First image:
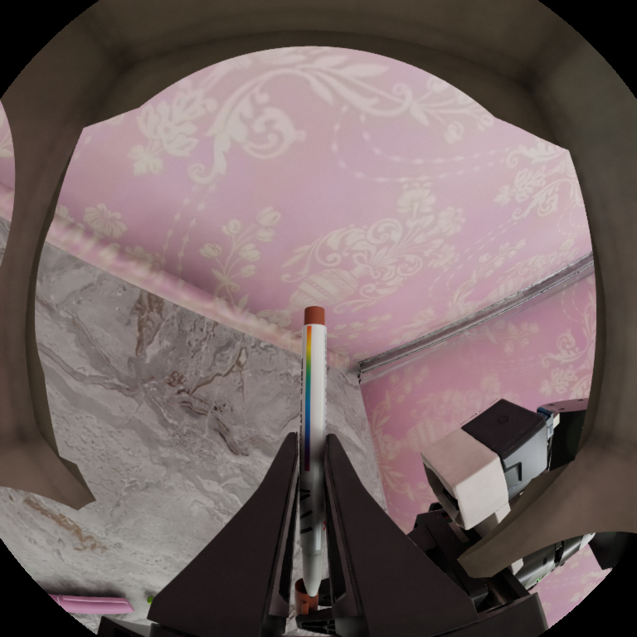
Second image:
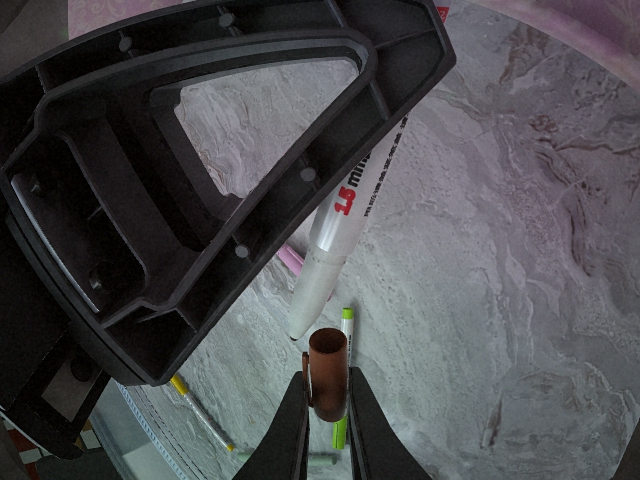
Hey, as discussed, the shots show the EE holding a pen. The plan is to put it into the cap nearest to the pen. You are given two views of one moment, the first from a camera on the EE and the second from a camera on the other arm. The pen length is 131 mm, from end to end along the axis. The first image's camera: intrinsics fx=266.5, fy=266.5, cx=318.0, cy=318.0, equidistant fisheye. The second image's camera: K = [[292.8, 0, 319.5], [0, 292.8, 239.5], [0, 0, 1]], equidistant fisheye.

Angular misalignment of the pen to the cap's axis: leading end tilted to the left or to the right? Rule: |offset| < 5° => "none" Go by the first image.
none
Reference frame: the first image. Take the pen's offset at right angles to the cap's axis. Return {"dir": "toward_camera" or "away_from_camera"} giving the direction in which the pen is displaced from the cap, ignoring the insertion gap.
{"dir": "toward_camera"}
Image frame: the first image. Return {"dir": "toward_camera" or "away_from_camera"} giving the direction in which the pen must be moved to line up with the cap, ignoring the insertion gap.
{"dir": "away_from_camera"}
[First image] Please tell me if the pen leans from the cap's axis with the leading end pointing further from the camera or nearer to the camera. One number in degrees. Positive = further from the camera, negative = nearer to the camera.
-20
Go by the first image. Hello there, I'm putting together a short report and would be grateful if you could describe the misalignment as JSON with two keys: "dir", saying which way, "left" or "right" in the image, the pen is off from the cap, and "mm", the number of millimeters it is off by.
{"dir": "right", "mm": 2.7}
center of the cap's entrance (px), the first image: [306, 585]
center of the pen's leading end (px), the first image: [312, 597]
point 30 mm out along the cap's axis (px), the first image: [305, 551]
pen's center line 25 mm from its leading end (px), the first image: [312, 557]
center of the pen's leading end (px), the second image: [293, 339]
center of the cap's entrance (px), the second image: [328, 340]
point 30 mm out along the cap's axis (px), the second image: [325, 247]
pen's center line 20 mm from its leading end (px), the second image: [315, 284]
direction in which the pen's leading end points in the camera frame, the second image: [-0.30, 0.84, 0.46]
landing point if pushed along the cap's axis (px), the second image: [294, 347]
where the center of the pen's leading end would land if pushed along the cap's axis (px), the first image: [312, 600]
